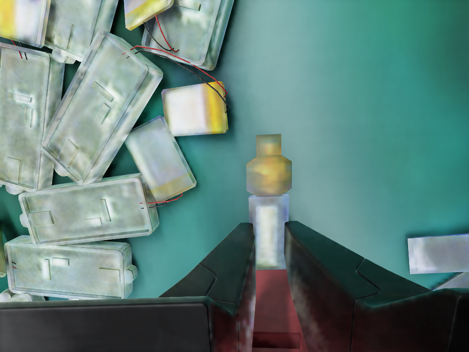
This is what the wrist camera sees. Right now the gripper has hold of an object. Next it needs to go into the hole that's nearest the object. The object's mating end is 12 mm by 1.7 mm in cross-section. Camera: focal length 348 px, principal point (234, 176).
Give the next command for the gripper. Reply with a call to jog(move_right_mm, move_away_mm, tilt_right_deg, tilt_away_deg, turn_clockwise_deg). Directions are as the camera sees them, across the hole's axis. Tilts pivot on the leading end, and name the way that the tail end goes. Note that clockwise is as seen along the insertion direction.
jog(-0.3, -12.2, -2, 10, 7)
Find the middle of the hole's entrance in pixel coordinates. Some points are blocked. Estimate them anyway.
(270, 339)
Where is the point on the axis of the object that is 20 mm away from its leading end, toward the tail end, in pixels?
(268, 212)
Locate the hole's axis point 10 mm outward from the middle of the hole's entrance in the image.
(269, 308)
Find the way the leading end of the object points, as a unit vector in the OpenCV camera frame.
[0.04, 0.94, 0.35]
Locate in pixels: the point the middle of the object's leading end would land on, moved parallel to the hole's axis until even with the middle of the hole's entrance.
(270, 316)
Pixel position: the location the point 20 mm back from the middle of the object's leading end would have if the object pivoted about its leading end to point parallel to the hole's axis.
(265, 208)
